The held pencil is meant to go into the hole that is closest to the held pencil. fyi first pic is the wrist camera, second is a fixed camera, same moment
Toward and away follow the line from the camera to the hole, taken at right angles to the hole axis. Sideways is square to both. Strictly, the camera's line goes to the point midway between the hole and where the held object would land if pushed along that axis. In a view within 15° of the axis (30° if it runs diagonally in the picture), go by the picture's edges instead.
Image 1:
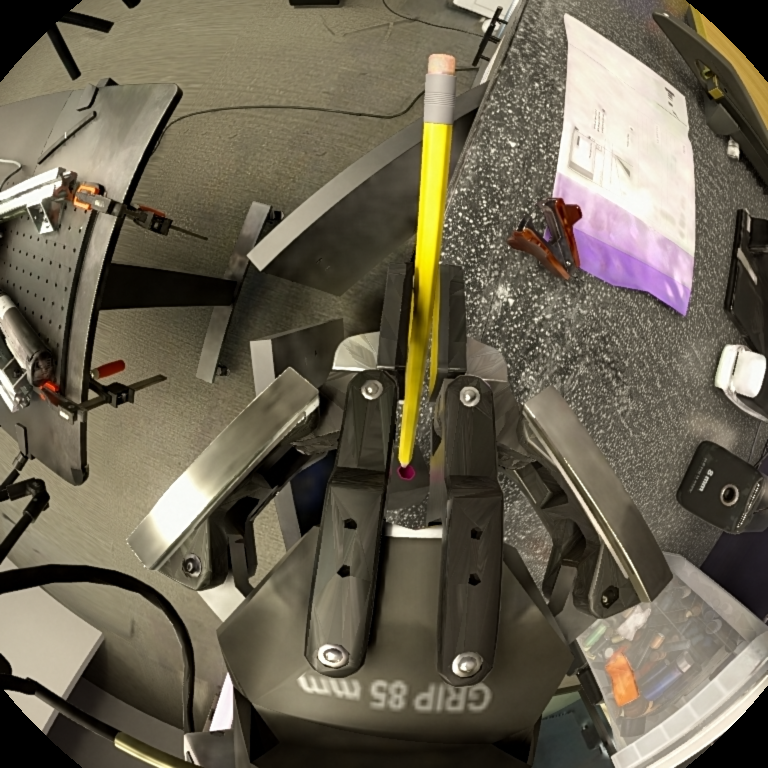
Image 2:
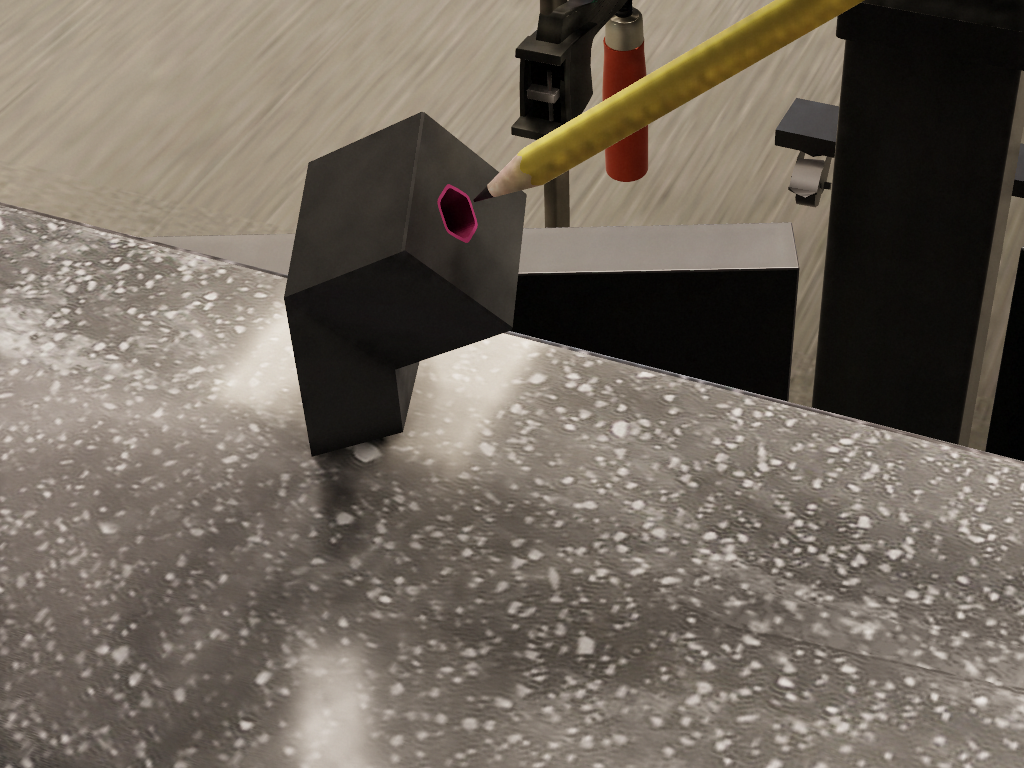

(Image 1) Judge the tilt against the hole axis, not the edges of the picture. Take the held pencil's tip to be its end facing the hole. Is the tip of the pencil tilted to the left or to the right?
The tip is tilted to the right.
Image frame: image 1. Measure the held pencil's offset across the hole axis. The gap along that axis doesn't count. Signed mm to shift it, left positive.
-2.3 mm
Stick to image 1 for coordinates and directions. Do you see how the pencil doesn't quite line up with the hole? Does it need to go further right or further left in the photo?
It needs to go further right.
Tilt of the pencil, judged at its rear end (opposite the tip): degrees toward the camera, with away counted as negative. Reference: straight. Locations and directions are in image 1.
7.5°
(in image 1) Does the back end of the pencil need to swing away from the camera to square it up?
Yes
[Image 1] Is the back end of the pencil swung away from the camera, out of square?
No
